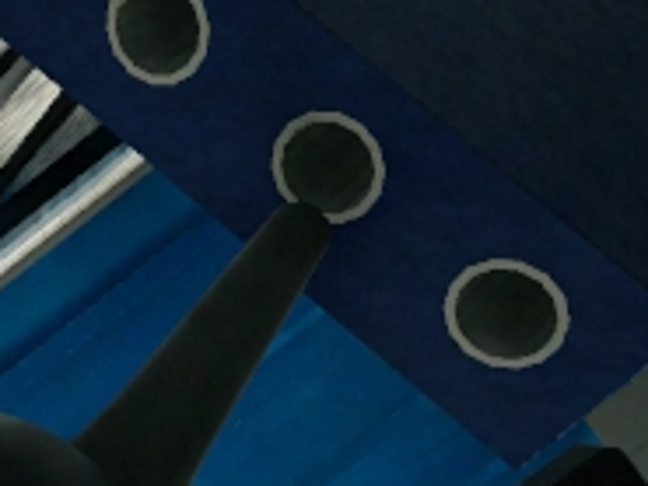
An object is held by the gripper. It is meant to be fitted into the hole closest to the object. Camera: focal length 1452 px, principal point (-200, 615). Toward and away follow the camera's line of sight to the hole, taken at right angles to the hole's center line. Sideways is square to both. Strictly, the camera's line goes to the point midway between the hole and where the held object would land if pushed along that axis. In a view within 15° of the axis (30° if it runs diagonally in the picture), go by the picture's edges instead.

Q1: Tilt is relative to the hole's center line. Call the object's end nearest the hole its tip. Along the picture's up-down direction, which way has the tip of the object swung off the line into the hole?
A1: Upward

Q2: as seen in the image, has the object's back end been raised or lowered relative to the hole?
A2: it's been lowered.

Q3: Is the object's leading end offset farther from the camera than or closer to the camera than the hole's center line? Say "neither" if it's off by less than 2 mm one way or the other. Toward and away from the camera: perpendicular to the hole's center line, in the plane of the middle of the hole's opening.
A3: farther

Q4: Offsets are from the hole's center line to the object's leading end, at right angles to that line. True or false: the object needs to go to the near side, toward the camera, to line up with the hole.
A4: True

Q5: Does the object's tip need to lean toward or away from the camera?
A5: It needs to lean toward the camera.

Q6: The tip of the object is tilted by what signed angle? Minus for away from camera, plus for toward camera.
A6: -2.7°
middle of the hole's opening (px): (326, 168)
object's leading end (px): (299, 230)
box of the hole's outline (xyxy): [281, 121, 373, 214]
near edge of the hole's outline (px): (361, 136)
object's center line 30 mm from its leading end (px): (201, 368)
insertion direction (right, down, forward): [0.64, -0.57, 0.51]
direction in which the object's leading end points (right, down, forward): [0.54, -0.64, 0.55]
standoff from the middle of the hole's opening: 3.2 mm
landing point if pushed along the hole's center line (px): (311, 219)
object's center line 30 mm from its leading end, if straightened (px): (168, 351)
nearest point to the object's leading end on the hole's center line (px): (314, 179)
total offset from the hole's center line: 6.7 mm
